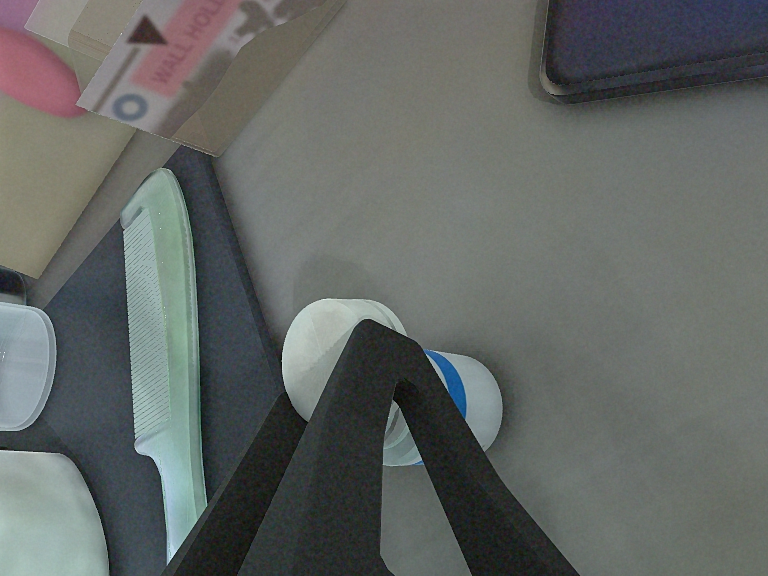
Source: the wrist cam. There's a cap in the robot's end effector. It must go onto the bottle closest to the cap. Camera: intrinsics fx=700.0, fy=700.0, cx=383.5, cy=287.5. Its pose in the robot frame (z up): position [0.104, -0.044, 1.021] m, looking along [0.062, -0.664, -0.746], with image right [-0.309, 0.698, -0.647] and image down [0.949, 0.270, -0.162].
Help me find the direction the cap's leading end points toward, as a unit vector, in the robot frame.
[-0.10, -0.03, -0.99]

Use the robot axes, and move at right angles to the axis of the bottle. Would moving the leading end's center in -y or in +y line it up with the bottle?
-y

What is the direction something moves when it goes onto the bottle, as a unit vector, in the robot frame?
[0.00, 0.00, -1.00]

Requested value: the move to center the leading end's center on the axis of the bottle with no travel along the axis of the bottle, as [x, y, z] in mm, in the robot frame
[10.7, -3.6, 0.0]

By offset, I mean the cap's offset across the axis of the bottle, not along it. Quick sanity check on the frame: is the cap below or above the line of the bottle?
Above

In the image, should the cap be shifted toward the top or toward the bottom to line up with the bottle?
Toward the bottom

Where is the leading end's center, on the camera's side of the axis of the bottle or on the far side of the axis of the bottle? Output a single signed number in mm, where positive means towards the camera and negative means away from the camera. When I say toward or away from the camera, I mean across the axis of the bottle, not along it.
6.6

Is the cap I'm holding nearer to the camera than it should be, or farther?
It's nearer than it should be.

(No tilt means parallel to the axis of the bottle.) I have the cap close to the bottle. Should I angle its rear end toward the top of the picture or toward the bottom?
Top

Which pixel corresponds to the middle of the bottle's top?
(364, 403)

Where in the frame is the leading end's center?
(362, 362)

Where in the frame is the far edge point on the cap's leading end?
(318, 359)

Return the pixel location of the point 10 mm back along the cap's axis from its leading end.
(330, 363)

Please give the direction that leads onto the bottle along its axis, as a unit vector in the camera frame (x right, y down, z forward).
[0.65, 0.16, 0.75]

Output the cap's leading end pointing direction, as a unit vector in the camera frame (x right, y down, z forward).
[0.65, 0.06, 0.76]

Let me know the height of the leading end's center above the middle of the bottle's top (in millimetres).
9.2 mm

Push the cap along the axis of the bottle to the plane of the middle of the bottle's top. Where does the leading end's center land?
(389, 365)
